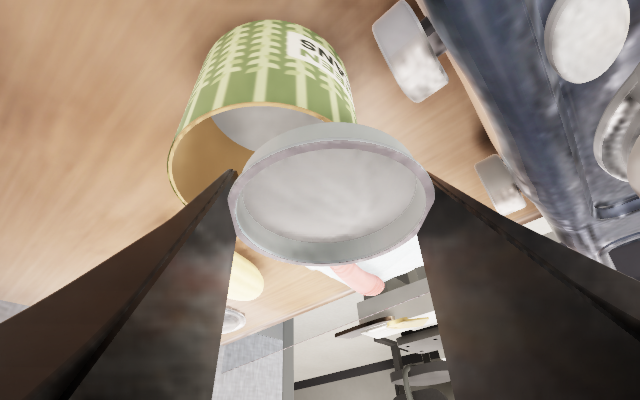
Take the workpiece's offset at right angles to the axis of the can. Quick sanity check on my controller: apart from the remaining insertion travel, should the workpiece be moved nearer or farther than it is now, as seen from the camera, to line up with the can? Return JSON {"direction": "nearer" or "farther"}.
{"direction": "nearer"}
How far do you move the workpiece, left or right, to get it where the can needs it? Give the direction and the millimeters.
19.2 mm left
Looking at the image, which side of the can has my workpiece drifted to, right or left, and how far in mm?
Right, 19.2 mm
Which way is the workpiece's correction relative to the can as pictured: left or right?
Left
